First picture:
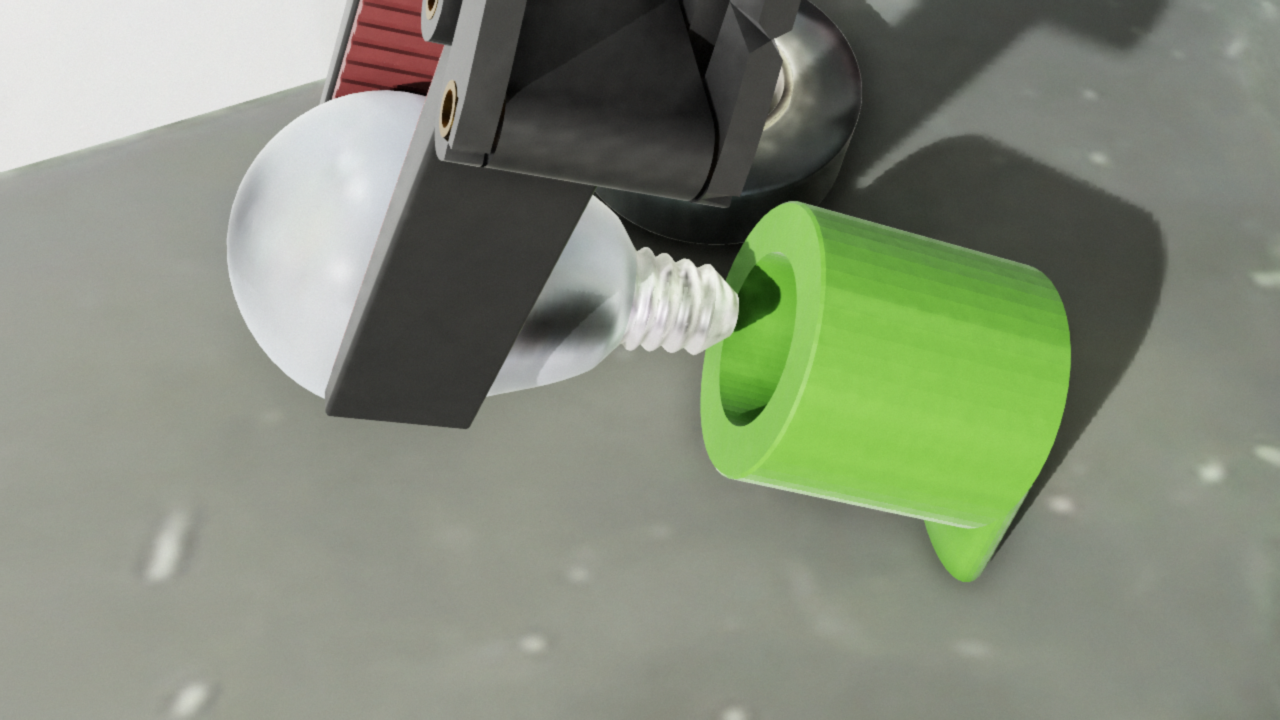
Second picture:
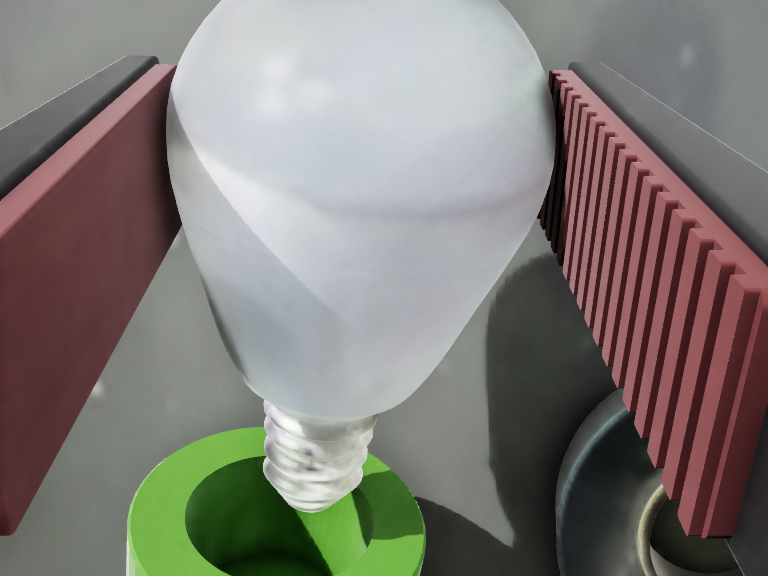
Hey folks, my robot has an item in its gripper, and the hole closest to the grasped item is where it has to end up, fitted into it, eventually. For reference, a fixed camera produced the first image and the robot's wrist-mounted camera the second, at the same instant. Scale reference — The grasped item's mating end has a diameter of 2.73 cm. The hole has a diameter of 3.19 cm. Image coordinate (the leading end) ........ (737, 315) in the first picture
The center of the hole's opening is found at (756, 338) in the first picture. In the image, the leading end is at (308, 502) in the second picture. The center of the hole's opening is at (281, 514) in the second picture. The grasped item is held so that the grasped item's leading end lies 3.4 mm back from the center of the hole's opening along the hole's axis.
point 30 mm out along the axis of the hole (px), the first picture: (595, 299)
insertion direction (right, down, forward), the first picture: [0.93, 0.22, 0.30]
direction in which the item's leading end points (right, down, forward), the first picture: [0.96, 0.16, 0.24]
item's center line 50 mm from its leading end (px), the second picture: (347, 220)
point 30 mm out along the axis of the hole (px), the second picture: (299, 365)
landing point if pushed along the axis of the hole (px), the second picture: (306, 518)
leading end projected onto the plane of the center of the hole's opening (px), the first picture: (754, 320)
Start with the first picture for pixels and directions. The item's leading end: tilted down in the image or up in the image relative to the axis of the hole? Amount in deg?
up, 4°
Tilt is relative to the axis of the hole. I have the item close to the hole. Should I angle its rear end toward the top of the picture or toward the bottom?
Top
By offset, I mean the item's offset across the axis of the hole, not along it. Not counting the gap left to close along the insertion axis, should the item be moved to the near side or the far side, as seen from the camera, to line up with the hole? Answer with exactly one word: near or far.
near
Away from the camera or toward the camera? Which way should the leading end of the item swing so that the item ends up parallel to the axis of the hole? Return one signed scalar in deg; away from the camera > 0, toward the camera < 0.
+3
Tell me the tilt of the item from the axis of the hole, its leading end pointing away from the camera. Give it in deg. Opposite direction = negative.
-3
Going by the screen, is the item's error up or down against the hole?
The error is up on the screen.
